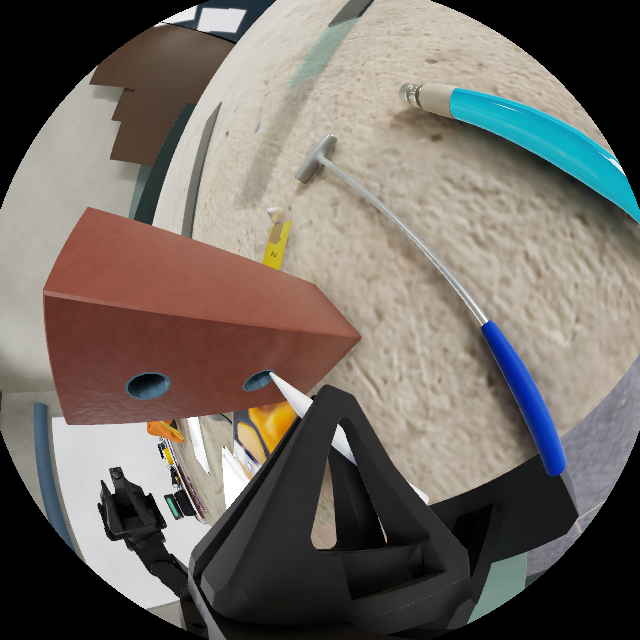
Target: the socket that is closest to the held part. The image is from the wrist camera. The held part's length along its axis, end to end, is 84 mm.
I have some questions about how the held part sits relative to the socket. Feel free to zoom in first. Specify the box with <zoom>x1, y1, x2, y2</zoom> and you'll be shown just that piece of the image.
<zoom>200, 310, 320, 430</zoom>
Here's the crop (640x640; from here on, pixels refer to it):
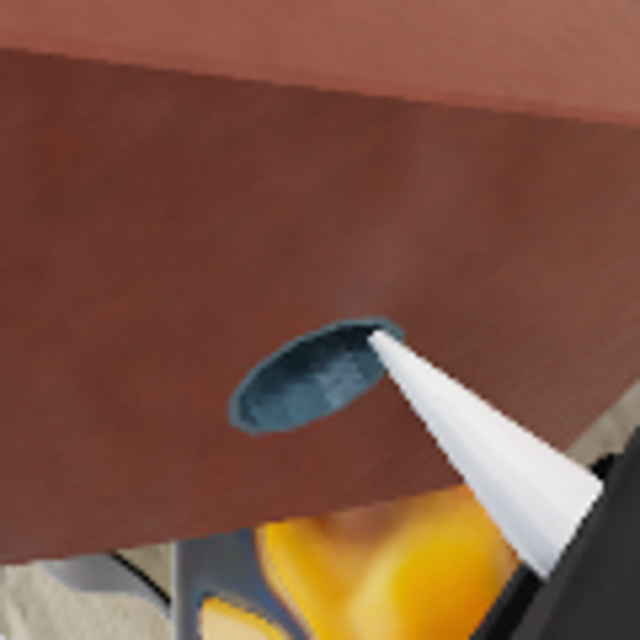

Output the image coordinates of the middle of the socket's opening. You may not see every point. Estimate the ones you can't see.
x=316, y=378

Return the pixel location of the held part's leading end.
x=374, y=334

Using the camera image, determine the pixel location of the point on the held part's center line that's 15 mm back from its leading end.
x=530, y=489

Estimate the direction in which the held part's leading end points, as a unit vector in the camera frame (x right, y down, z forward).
[-0.72, -0.68, 0.15]

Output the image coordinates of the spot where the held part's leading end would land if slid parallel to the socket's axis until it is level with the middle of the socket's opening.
x=365, y=320

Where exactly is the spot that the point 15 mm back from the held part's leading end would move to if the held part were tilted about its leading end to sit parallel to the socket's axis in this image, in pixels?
x=484, y=515

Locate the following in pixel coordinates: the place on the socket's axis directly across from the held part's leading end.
x=324, y=392

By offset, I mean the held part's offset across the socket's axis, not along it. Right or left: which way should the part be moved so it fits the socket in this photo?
left

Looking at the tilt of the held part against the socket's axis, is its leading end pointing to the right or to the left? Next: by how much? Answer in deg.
Left, 14°

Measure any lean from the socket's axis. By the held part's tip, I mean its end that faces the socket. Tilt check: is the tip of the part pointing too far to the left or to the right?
left

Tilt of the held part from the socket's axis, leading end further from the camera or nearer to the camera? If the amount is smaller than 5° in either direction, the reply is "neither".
Nearer

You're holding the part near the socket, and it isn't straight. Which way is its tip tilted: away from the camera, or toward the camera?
toward

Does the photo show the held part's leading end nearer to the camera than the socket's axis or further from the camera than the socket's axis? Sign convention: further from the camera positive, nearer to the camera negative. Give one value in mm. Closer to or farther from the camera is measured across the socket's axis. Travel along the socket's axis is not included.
-4.5
